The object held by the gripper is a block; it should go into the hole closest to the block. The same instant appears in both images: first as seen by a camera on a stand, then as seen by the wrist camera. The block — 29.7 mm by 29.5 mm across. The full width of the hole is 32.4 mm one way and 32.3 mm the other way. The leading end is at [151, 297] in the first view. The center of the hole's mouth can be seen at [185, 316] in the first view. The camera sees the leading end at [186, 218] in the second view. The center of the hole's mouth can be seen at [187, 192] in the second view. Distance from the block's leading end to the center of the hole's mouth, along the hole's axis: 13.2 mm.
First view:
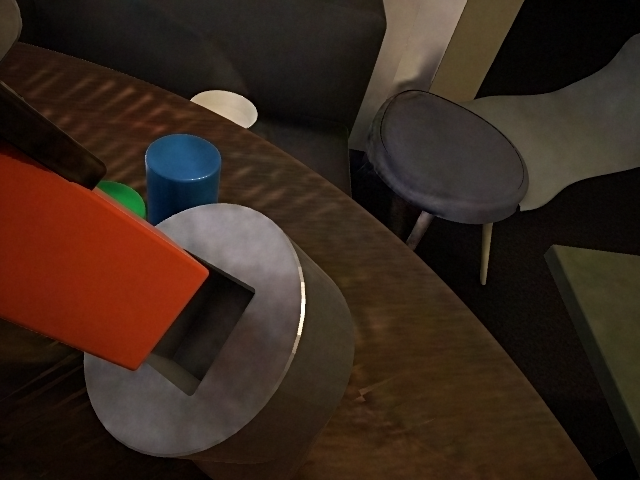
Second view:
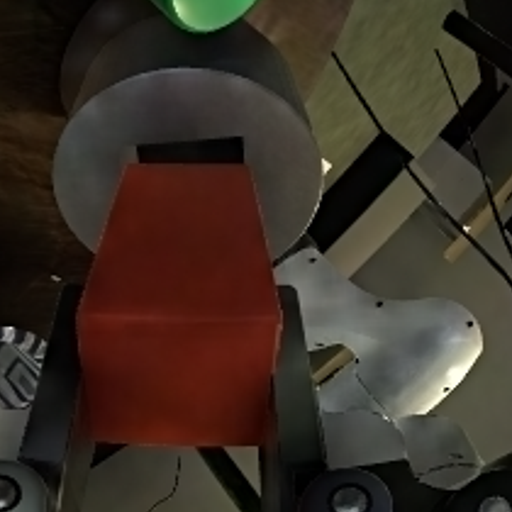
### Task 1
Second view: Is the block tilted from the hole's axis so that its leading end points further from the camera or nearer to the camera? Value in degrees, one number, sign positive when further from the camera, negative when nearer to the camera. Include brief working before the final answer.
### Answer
If it were straight, the block would be seen about 40° from end-on
It's seen about 28° from end-on
Its tail end leans 40 - 28 = 12° nearer to the camera, so its leading end points further from the camera
=> 12
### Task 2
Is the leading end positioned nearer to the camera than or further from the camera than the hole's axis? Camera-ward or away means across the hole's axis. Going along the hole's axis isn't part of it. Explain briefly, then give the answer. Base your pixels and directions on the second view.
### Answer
The second view: leading end at [186, 218], hole at [187, 192]
The first view: leading end at [151, 297], hole at [185, 316]
Let g be the gap along the axis, d the offset away from the second view's camera, and s the offset to the right in the second view
s ≈ 0.1 mm
In the second view it looks 6.3 mm out along the axis: 0.61 g + 0.79 d = 6.3
In the first view it looks 10.1 mm out along the axis: 0.65 g - 0.74 d - 0.18 s = 10.1
Solving: g = 13.1 mm, d = -2.2 mm
=> nearer
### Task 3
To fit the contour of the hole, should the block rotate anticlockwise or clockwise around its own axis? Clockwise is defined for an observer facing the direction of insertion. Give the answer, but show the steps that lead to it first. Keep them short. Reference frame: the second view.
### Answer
Across its leading end, its midline runs from [126, 216] to [247, 218]
Matched to the hole, that would run from [126, 222] to [247, 212]
So it's rolled about 6° clockwise
=> anticlockwise
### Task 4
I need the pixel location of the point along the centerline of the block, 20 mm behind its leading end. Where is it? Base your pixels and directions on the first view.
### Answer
[86, 261]
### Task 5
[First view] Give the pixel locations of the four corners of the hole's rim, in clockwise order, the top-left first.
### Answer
[181, 247], [257, 290], [191, 398], [119, 340]
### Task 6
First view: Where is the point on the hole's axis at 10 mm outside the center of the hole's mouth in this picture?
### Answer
[163, 305]
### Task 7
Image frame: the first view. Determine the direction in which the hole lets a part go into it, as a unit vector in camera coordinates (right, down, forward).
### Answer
[0.37, 0.41, 0.83]
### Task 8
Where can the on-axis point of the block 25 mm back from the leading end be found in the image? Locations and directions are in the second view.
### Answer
[184, 273]
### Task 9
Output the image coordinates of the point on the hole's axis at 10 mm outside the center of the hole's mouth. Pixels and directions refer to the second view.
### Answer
[186, 216]
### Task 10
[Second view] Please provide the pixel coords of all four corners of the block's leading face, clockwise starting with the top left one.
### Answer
[124, 161], [250, 162], [244, 269], [127, 266]
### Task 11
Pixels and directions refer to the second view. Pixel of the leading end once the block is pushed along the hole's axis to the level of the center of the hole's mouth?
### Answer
[188, 186]
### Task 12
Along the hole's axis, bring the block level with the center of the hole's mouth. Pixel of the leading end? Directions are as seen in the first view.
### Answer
[181, 312]
